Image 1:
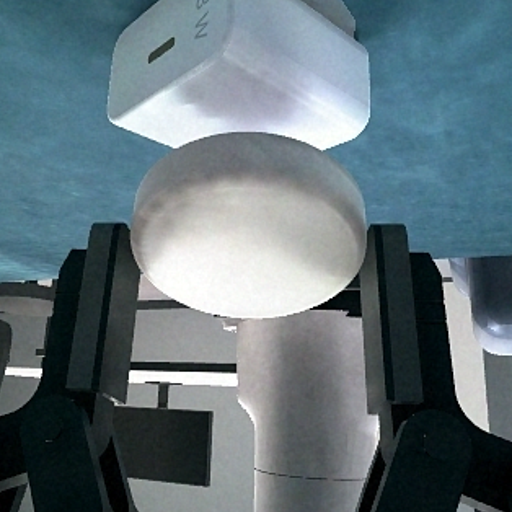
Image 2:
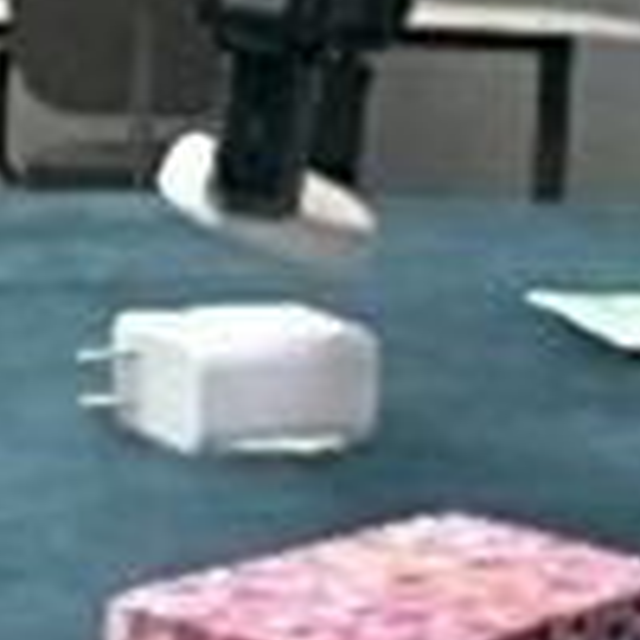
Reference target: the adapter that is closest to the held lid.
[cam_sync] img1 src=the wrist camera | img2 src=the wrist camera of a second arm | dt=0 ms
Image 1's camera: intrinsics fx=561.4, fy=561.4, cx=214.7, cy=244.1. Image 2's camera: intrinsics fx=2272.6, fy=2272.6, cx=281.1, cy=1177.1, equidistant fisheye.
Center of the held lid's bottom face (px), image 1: (247, 220)
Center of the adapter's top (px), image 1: (235, 131)
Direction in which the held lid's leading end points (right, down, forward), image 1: [0.07, -0.77, 0.63]
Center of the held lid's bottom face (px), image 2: (260, 224)
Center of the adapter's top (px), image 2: (244, 322)
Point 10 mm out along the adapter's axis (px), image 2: (245, 284)
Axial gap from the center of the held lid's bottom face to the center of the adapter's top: 26.4 mm
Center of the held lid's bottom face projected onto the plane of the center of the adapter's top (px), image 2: (258, 325)
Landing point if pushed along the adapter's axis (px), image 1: (251, 122)

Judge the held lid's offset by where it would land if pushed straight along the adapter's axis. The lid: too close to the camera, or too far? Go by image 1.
Too close

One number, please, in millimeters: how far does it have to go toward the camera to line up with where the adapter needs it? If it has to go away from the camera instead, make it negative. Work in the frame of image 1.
-5.2 mm

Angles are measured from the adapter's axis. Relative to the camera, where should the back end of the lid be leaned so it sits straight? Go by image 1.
Away from the camera

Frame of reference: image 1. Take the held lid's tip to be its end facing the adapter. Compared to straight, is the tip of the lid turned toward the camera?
No
